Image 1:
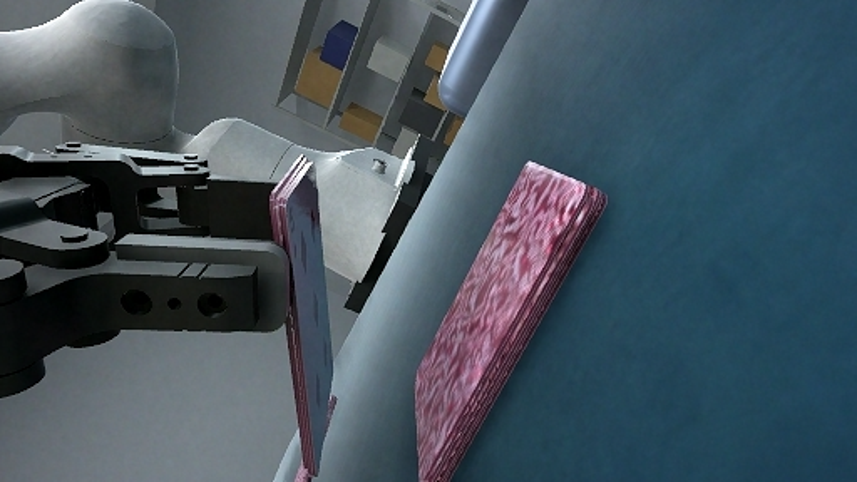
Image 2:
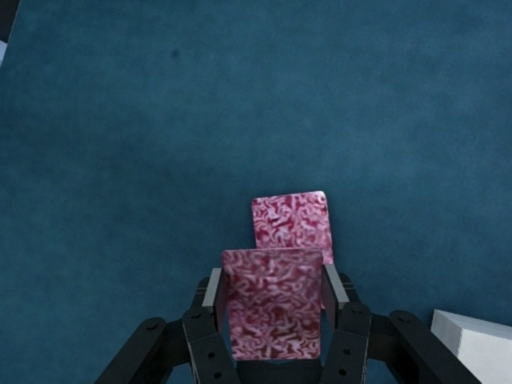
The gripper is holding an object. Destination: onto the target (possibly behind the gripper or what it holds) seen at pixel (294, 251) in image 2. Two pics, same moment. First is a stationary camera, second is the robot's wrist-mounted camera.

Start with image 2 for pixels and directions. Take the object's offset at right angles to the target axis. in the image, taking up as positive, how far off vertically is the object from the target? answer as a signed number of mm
-29.1 mm
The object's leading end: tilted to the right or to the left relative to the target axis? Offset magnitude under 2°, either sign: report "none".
Left
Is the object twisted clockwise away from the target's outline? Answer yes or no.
Yes
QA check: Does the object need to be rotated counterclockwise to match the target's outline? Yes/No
Yes
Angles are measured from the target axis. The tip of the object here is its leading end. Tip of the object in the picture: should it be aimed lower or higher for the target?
lower
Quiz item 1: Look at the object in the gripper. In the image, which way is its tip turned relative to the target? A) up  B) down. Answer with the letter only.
A
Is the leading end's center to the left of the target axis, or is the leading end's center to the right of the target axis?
Left
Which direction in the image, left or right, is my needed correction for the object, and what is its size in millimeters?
Right, 12.4 mm
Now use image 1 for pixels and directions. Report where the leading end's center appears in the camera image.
(316,308)
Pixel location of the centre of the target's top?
(479,306)
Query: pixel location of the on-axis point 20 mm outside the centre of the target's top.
(417,279)
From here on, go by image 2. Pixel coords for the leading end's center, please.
(275,306)
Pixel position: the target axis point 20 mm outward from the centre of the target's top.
(294,255)
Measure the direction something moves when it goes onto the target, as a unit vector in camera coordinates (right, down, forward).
[0.13, 0.06, 0.99]
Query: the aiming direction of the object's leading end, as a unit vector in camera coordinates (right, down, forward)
[0.01, -0.39, 0.92]
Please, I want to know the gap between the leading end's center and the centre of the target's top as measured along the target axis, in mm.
43.2
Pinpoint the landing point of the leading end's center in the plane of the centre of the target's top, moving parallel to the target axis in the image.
(278,289)
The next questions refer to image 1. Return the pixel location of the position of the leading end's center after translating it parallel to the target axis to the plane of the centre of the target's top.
(435,357)
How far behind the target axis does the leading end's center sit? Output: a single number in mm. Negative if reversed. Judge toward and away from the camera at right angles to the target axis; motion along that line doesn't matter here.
24.4
